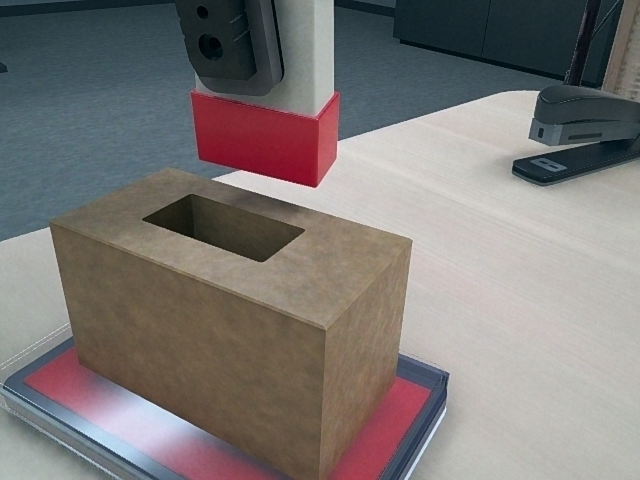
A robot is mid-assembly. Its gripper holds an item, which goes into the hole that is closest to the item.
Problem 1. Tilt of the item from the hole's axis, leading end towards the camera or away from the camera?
away

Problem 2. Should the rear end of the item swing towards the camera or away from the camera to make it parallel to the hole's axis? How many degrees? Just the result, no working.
11° away

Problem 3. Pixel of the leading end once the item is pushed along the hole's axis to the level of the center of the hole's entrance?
(268, 195)

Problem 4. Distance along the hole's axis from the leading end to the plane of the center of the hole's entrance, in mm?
12 mm

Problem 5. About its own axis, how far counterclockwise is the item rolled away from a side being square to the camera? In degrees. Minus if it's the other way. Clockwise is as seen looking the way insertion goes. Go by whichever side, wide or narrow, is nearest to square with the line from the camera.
-26

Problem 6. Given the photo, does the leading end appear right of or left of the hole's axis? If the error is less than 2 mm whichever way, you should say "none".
right

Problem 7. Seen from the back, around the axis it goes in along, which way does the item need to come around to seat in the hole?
Clockwise

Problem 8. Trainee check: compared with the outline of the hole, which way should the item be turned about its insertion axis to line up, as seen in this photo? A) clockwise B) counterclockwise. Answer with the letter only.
A

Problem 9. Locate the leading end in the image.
(267, 159)

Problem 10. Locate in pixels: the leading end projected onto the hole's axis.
(221, 185)

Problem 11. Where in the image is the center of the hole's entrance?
(223, 224)

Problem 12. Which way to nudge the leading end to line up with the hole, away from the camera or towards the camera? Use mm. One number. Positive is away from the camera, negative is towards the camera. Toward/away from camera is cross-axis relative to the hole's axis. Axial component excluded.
-19

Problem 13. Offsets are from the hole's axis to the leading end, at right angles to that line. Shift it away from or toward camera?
Toward

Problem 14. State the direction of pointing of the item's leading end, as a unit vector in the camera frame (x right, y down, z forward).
[-0.02, 0.76, 0.65]
